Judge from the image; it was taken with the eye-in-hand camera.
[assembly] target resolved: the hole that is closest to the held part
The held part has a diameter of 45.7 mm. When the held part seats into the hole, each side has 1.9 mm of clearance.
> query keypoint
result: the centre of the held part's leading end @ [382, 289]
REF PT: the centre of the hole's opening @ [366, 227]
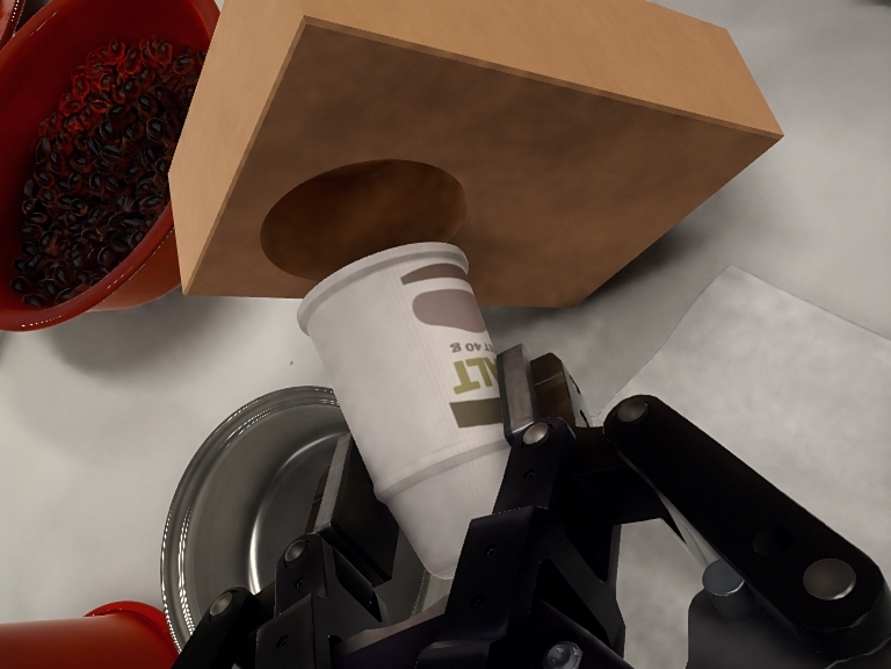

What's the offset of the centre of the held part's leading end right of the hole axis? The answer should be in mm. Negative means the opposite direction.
0.1
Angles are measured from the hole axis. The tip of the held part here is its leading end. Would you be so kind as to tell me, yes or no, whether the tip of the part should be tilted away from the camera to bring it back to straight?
Yes
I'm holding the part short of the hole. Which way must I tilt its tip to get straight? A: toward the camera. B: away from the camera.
B
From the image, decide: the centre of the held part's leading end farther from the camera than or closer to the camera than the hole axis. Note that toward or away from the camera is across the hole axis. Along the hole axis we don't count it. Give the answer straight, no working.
farther
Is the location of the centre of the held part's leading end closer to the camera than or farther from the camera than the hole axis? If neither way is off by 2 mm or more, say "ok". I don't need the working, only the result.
farther
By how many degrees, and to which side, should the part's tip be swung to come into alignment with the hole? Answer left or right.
7 degrees, right
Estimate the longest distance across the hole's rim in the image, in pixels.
210 px
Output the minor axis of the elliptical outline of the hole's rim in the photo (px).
116 px
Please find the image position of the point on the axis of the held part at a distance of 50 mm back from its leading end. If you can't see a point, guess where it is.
[455, 472]
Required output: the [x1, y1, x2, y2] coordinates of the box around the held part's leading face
[296, 241, 465, 331]
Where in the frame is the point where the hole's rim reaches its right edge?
[467, 203]
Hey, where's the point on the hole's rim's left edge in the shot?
[263, 252]
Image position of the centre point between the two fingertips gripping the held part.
[449, 414]
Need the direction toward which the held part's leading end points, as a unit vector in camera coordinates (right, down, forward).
[-0.37, -0.88, 0.29]
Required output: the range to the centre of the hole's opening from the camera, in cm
18.0 cm
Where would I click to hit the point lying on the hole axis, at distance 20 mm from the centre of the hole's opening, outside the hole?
[384, 301]
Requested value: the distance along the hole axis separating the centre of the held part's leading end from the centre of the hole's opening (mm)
7.0 mm
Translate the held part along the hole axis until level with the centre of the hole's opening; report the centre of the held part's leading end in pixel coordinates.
[376, 266]
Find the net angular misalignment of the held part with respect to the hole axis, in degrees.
9°
